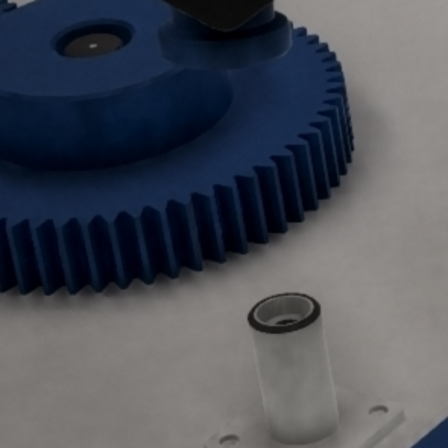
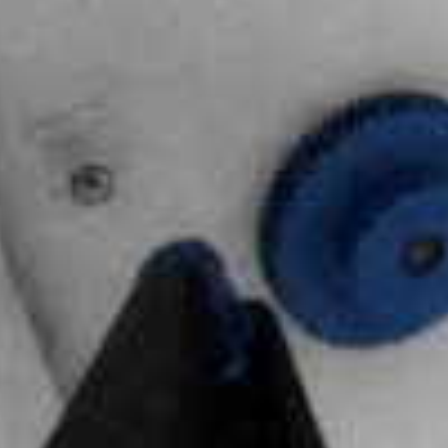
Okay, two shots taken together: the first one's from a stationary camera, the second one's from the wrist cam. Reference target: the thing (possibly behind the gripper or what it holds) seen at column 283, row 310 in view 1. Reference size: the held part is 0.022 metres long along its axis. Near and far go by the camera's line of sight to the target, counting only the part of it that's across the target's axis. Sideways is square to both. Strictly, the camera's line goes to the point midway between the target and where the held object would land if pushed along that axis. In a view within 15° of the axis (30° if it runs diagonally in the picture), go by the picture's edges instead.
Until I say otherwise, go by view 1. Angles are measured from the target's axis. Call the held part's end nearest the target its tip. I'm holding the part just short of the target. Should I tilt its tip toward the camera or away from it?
Away from the camera.
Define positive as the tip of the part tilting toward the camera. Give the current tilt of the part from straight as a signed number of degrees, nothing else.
10
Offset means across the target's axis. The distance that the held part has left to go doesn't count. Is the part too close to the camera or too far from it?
Too far
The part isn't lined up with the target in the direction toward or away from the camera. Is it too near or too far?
Too far
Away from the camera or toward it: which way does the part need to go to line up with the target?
toward
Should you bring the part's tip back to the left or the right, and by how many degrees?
The right, 6°
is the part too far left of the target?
yes
